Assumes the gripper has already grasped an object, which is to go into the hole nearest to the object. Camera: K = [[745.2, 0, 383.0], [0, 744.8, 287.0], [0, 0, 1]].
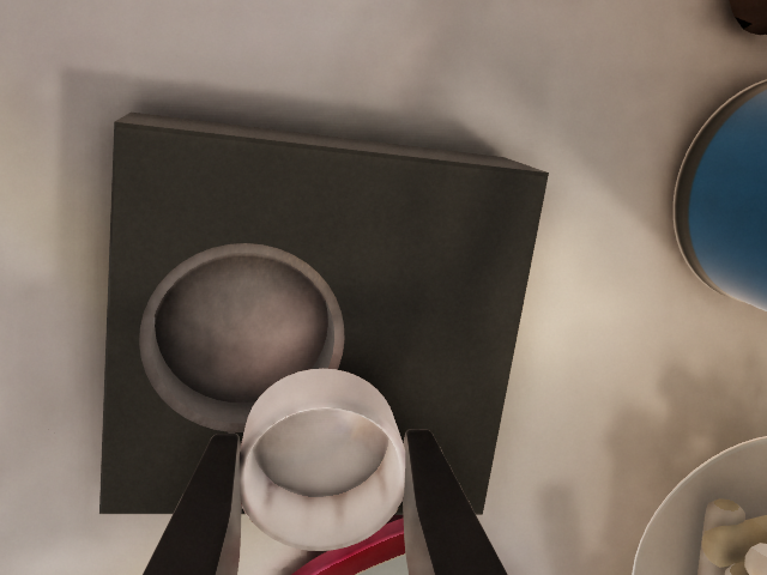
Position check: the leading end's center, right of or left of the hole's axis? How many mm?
Right, 10.4 mm

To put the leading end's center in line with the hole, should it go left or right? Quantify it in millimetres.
Left, 10.4 mm

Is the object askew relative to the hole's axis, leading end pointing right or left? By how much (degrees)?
Right, 5.6°

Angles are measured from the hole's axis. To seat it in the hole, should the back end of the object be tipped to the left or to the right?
right

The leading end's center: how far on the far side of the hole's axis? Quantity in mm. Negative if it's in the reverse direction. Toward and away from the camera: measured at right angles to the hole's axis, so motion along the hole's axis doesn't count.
17.3

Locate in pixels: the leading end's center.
(320, 434)

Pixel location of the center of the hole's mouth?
(244, 341)

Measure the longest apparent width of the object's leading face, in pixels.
151 px

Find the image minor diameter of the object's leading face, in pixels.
131 px

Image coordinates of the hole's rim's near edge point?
(227, 255)

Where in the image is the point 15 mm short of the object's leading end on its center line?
(323, 481)

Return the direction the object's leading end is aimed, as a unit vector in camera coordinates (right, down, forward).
[-0.11, -0.33, 0.94]

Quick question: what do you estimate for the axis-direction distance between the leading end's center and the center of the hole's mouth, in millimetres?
8.2 mm

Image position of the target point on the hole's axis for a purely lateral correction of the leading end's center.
(246, 358)

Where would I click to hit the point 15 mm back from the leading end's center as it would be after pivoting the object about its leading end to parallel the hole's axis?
(332, 477)

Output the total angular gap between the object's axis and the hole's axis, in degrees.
5.8°
